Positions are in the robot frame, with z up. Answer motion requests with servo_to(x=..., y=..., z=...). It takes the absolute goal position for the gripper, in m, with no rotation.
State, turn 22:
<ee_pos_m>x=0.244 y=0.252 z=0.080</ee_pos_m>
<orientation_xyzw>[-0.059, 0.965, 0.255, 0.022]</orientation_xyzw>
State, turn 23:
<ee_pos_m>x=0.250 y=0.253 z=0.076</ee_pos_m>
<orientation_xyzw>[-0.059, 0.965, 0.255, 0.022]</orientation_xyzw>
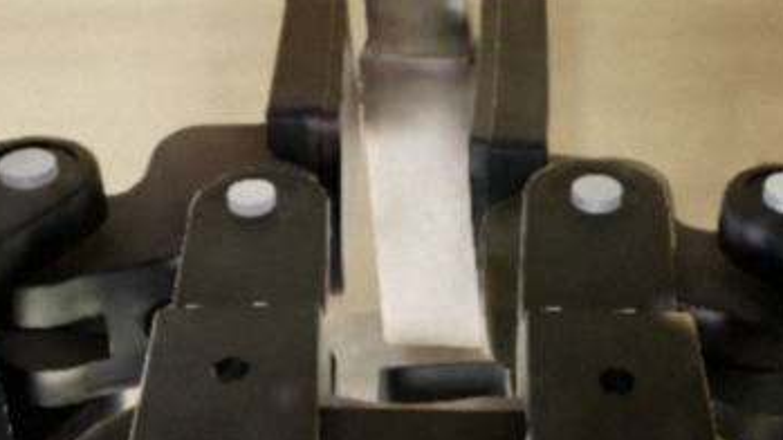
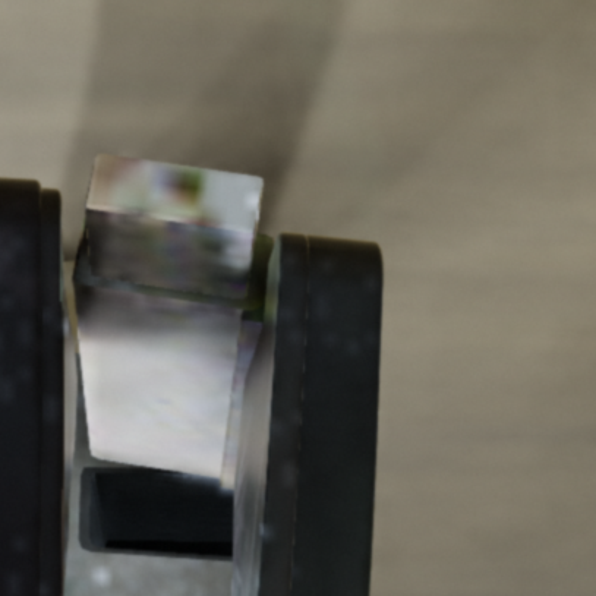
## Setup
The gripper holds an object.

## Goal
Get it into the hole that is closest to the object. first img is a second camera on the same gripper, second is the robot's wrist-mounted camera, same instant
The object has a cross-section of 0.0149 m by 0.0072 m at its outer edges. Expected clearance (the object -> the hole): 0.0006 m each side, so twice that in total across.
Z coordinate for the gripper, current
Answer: 0.076 m

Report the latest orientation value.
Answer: [-0.059, 0.965, 0.255, 0.022]

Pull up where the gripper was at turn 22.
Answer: x=0.244 y=0.252 z=0.080
